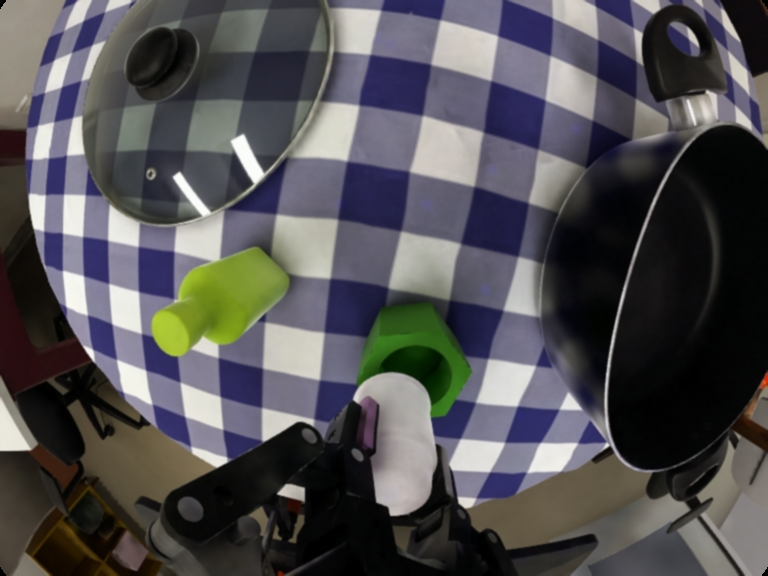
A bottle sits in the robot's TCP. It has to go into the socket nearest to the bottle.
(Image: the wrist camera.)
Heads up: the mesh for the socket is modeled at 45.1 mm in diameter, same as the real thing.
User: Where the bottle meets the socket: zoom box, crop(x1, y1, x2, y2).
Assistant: crop(250, 286, 540, 576)
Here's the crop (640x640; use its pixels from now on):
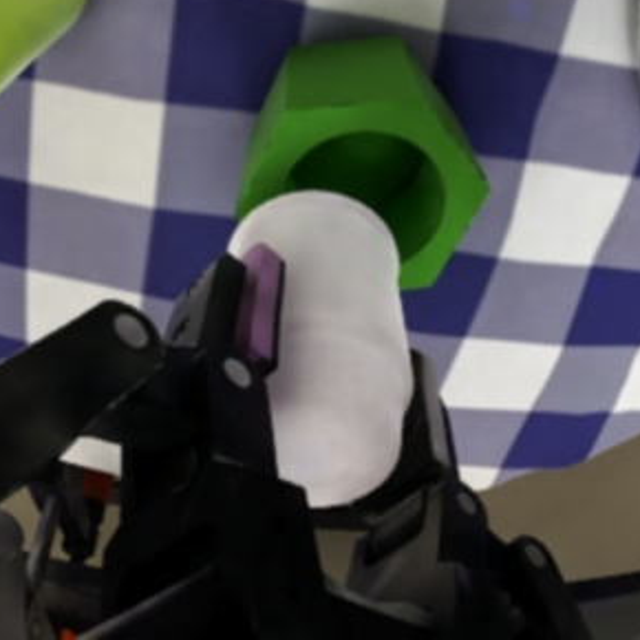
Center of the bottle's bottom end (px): x=312, y=266
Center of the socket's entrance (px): x=363, y=206
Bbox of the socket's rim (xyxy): [280, 131, 445, 273]
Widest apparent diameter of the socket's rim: 166 px
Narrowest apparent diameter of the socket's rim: 141 px
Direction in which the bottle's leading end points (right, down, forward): [0.01, -0.18, 0.98]
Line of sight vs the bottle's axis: 31 degrees
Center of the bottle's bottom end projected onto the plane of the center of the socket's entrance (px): x=312, y=236
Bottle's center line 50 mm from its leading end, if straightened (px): x=312, y=405
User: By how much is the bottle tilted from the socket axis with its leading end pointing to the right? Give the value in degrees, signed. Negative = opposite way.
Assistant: 0
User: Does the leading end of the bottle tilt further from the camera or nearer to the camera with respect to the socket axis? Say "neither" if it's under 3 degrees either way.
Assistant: Further
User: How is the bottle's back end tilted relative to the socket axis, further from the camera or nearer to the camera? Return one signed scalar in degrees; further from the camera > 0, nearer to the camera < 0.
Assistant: -4
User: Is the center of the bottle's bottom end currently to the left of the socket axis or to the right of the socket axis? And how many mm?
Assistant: Left, 14.5 mm
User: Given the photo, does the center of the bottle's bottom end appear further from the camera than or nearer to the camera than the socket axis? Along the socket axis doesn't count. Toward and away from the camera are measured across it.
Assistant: Further
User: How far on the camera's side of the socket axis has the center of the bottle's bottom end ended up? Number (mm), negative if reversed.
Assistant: -8.5
